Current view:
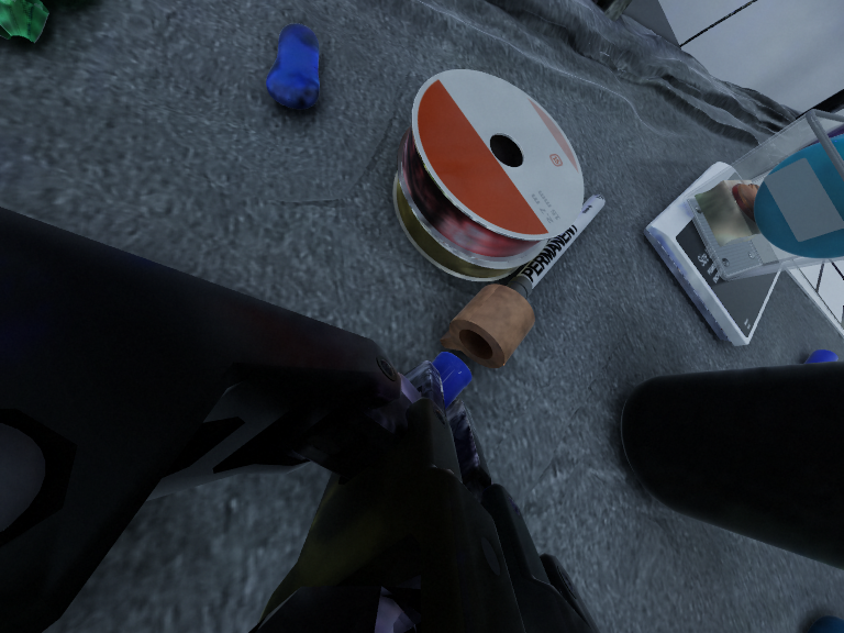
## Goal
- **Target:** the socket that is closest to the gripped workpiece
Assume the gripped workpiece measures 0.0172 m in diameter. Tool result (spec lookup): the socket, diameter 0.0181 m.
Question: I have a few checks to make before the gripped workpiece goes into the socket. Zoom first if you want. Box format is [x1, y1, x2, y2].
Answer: [420, 280, 530, 390]
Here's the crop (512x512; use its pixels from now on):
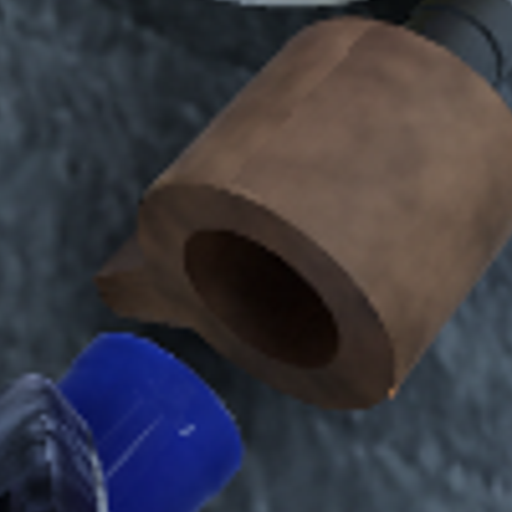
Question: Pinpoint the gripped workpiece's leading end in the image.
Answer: (169, 397)
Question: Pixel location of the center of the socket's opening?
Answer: (258, 299)
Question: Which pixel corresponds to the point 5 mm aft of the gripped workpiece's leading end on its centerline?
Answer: (135, 436)
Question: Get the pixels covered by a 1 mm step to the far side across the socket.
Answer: 4.9
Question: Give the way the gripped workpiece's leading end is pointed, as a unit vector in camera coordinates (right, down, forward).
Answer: [0.66, -0.62, 0.42]
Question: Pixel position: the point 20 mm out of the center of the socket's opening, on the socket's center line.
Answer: (132, 448)
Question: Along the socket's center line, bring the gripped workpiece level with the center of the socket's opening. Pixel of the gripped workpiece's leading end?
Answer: (260, 290)
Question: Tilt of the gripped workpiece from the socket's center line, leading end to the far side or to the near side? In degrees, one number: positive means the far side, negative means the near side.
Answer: 0
